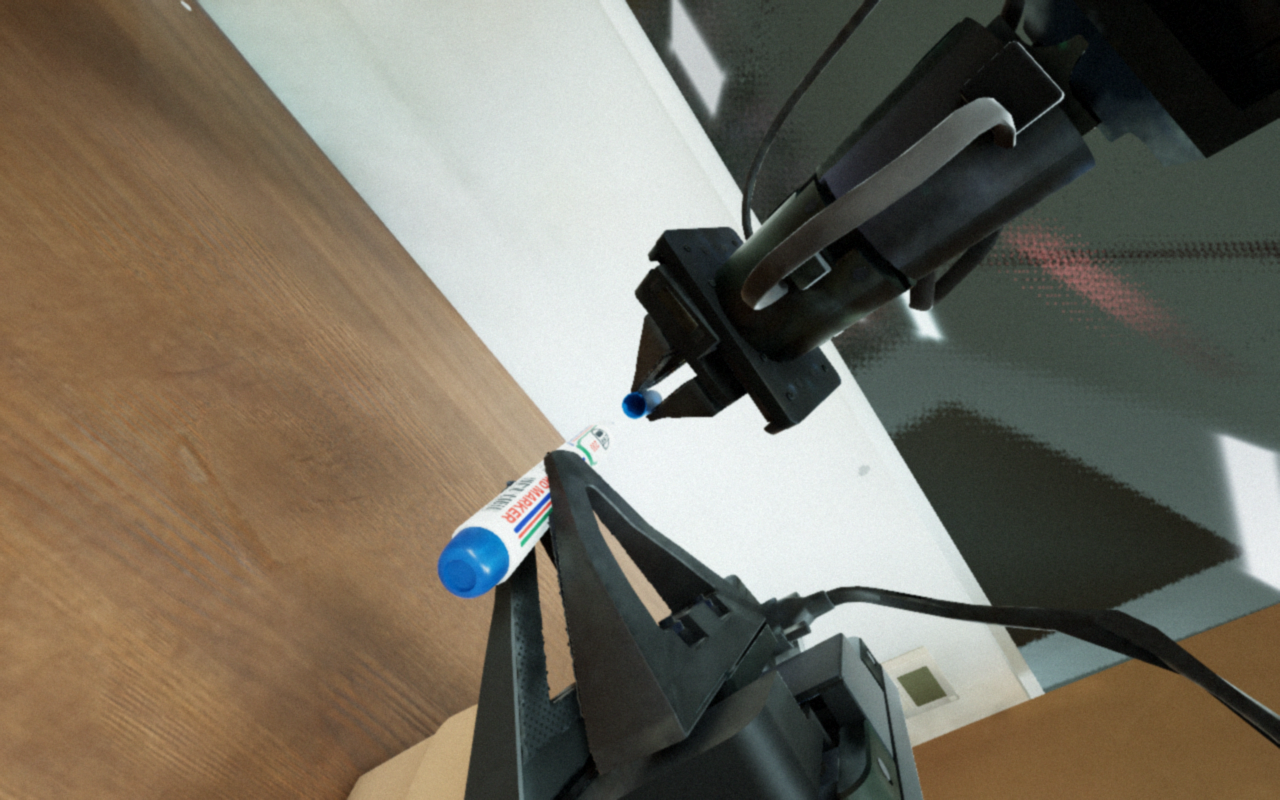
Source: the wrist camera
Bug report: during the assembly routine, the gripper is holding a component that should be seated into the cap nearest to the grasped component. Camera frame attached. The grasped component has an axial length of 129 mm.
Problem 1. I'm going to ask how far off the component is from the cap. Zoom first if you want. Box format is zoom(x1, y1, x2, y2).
zoom(570, 350, 670, 450)
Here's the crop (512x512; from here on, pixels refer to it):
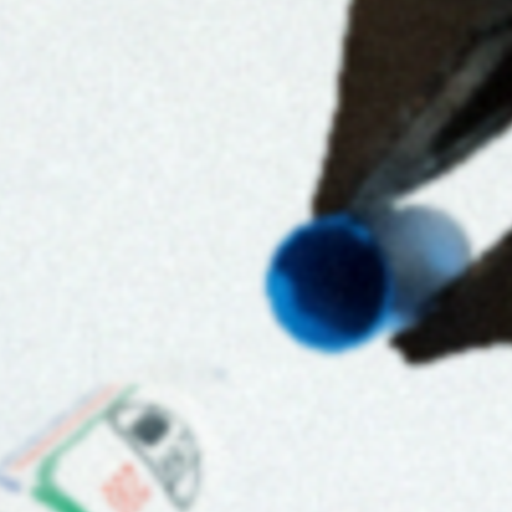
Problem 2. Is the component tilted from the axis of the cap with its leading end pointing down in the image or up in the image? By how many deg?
up, 8°
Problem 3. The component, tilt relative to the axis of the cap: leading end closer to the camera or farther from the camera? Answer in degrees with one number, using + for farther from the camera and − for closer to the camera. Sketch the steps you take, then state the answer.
Leading end at (217, 379)
30 mm back along its center line: (132, 463)
If it were straight, that would be at (91, 424)
The difference has a component of 25.0 px closer to the camera
At about 10.36 px/mm, that's 25.0 / 10.36 = 2.4 mm
Its tail end leans asin(2.4 / 30) = 5° that way, so its leading end points farther from the camera
=> +5
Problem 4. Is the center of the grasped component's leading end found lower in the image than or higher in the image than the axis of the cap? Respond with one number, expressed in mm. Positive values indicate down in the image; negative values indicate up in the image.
+5.9
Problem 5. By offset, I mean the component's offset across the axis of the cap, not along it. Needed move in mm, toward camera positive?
5.5 mm
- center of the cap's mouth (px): (329, 285)
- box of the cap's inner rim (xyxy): [272, 226, 386, 345]
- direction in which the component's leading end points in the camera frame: [0.18, -0.19, 0.97]
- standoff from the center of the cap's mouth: 25.7 mm
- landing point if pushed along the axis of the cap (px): (301, 349)
